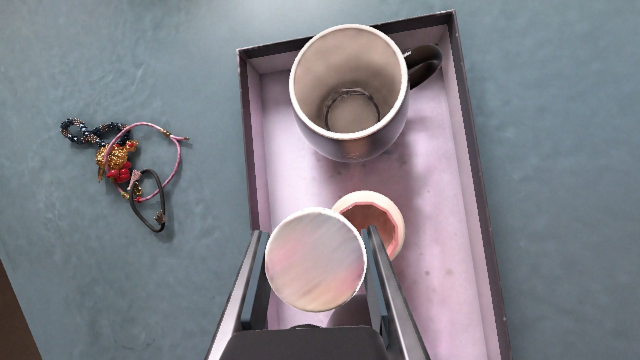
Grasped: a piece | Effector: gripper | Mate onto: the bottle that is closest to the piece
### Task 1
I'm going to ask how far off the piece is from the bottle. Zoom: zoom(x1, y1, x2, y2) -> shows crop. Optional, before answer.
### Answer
zoom(210, 140, 420, 350)
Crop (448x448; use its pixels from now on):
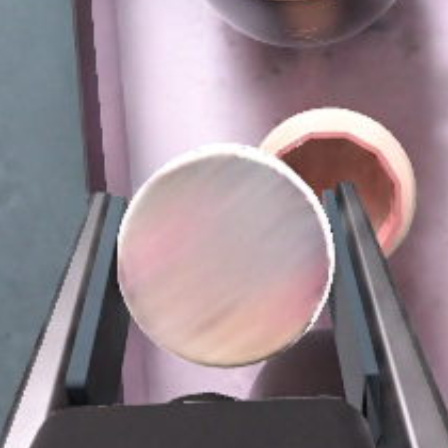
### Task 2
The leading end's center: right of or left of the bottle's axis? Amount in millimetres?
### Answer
22 mm left
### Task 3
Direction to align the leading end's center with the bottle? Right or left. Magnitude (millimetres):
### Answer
22 mm right
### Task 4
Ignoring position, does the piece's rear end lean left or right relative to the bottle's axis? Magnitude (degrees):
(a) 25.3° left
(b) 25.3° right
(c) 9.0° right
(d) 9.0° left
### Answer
c
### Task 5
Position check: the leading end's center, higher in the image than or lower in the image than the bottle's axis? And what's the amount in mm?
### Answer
6 mm lower
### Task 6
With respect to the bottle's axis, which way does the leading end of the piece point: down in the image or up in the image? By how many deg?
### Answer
1.2° up
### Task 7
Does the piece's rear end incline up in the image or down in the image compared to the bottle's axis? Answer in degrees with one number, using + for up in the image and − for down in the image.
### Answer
-1.2
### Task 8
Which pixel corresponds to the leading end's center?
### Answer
[226, 237]
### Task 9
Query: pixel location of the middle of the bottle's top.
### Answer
[329, 202]
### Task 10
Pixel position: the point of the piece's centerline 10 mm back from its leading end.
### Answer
[225, 247]
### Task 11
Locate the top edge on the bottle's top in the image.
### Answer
[329, 130]
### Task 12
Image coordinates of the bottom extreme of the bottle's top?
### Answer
[330, 275]
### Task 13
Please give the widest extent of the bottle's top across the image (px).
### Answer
146
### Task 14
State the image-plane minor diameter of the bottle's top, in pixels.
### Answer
140
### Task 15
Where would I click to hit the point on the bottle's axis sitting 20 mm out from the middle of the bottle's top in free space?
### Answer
[329, 213]
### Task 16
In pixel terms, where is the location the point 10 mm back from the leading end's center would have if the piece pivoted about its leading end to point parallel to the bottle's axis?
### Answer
[218, 246]
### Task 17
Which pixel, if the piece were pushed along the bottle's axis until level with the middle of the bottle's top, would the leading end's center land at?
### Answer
[240, 223]
